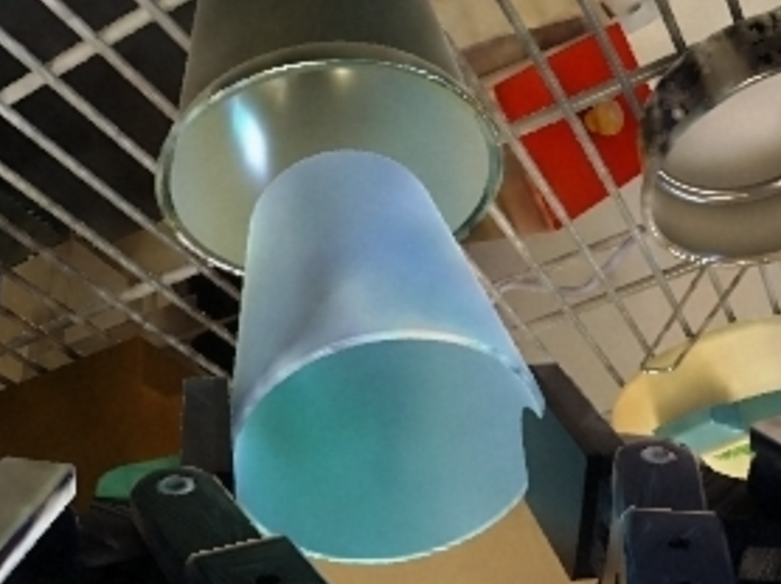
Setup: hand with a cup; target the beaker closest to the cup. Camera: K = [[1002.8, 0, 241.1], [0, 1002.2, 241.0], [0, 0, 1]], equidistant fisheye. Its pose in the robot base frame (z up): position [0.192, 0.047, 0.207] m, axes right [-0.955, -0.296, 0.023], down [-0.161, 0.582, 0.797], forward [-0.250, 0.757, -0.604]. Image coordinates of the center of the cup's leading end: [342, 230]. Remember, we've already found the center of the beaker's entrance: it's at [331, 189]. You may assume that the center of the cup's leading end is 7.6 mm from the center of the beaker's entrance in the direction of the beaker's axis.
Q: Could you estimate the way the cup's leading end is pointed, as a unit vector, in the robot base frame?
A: [-0.09, 0.33, -0.94]

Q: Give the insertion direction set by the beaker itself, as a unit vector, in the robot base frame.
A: [0.00, 0.00, -1.00]

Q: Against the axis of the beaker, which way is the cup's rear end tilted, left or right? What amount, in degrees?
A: right, 3 deg

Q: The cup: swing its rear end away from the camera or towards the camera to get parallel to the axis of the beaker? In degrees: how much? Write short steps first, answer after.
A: If it were straight, the cup would be seen about 53° from end-on
It's seen about 33° from end-on
Its rear end leans 53 - 33 = 20° towards the camera, so its leading end points away from the camera
Answer: away, 20 deg

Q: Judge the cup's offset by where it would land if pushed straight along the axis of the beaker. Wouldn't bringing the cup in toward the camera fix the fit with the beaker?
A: Yes

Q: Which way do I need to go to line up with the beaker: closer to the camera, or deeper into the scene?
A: Closer to the camera.

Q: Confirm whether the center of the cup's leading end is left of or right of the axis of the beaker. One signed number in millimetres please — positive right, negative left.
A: +1.5
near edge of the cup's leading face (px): [331, 147]
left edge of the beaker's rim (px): [164, 207]
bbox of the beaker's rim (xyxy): [162, 65, 496, 285]
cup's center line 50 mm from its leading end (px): [376, 386]
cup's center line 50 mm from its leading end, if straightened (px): [364, 444]
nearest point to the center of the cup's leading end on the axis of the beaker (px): [333, 217]
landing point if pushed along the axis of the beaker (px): [339, 202]
